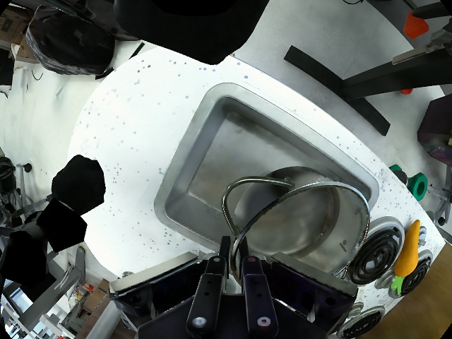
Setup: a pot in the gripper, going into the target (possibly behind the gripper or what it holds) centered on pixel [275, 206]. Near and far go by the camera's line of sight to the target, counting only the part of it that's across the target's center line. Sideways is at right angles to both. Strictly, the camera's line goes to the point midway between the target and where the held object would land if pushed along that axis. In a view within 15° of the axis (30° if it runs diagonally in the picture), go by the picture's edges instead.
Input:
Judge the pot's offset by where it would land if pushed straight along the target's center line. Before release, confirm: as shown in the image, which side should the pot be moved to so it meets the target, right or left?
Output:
Left

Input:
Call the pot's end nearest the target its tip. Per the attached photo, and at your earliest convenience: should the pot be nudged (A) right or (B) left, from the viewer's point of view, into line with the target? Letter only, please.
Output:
B

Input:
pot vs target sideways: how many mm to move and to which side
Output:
7.6 mm, left

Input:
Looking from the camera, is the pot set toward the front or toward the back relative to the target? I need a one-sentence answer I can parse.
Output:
It is set toward the back.

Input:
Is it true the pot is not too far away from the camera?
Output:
No

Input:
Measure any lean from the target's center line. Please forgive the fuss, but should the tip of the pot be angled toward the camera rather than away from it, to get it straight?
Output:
No

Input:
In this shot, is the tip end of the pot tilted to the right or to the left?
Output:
It's tilted to the left.

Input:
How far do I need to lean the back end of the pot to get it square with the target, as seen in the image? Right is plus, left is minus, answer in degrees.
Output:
-4°
